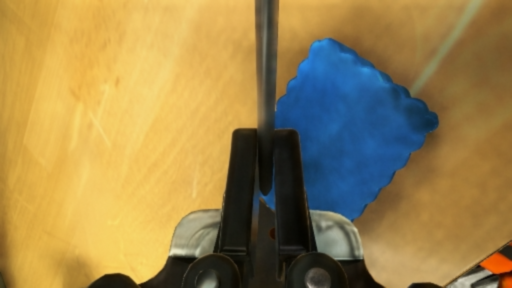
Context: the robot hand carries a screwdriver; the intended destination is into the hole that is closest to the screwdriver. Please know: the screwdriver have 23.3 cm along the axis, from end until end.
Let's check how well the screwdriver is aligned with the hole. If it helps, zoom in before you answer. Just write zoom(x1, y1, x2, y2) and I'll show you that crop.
zoom(170, 110, 340, 280)
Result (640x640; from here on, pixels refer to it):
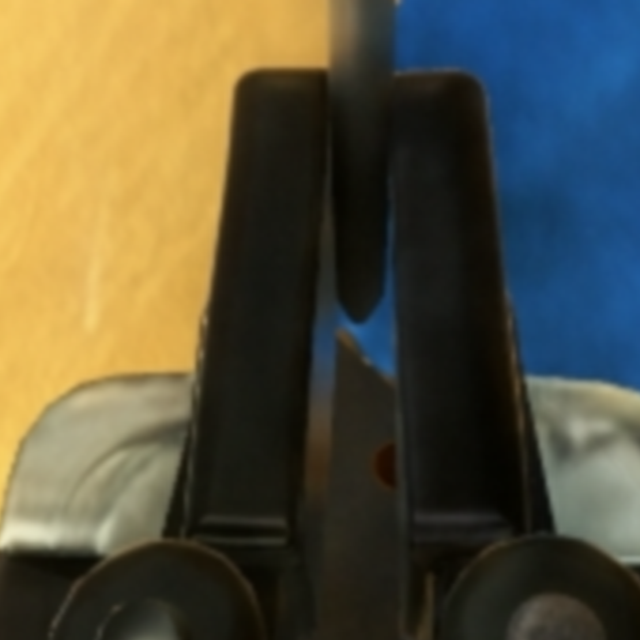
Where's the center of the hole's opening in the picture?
[403, 464]
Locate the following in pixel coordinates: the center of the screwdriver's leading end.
[359, 317]
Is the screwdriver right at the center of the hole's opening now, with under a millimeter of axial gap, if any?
no
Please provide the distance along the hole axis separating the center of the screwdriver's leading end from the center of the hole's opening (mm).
27.4
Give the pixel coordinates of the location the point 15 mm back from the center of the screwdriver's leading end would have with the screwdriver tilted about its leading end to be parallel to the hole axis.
[361, 190]
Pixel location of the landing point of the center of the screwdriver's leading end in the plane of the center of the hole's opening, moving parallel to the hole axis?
[356, 498]
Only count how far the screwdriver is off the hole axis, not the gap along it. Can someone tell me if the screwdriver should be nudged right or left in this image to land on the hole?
It should be nudged right.
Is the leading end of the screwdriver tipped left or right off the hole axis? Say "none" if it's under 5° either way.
none
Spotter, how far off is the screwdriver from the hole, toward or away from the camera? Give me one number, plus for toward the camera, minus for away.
+4.3 mm
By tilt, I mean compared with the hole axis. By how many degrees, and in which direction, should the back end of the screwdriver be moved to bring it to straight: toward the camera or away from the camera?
8.3°, away from the camera
